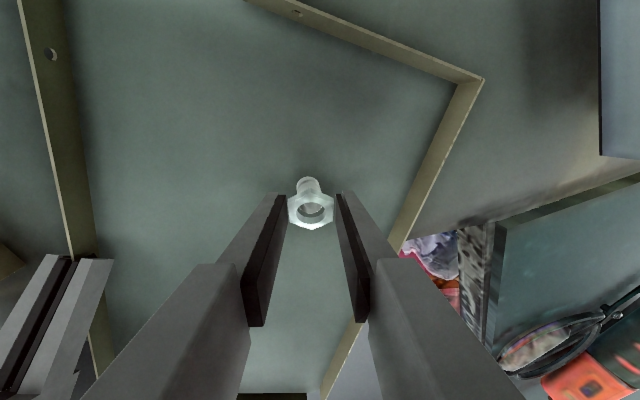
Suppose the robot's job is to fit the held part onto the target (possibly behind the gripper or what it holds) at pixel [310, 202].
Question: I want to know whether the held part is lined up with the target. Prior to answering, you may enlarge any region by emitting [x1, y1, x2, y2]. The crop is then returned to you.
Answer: [250, 160, 350, 260]
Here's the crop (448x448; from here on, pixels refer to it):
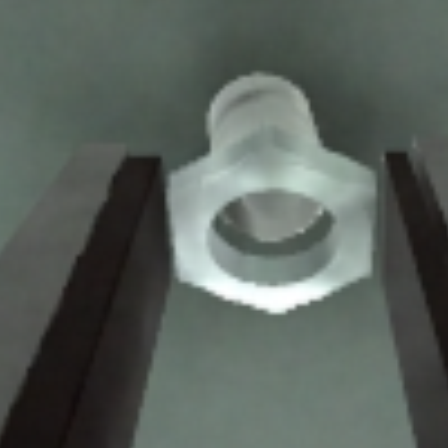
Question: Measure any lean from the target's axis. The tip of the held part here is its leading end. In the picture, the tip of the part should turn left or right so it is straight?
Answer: left
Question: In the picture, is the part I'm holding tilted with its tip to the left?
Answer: No
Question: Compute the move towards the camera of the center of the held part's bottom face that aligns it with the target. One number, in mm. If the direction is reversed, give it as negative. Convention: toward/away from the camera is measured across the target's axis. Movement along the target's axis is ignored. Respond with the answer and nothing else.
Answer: 0.6
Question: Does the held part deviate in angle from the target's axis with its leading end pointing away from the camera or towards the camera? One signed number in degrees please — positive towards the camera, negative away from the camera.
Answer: 15
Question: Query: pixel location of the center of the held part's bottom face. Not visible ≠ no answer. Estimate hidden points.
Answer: [273, 212]
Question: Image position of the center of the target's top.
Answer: [271, 190]
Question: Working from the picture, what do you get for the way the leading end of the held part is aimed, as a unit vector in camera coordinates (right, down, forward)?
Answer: [-0.04, -0.64, 0.77]
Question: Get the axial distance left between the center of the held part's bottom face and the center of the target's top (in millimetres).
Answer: 3.2 mm
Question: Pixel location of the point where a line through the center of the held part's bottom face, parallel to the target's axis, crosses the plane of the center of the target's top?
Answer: [270, 196]
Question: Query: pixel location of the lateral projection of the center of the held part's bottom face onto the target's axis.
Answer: [274, 205]
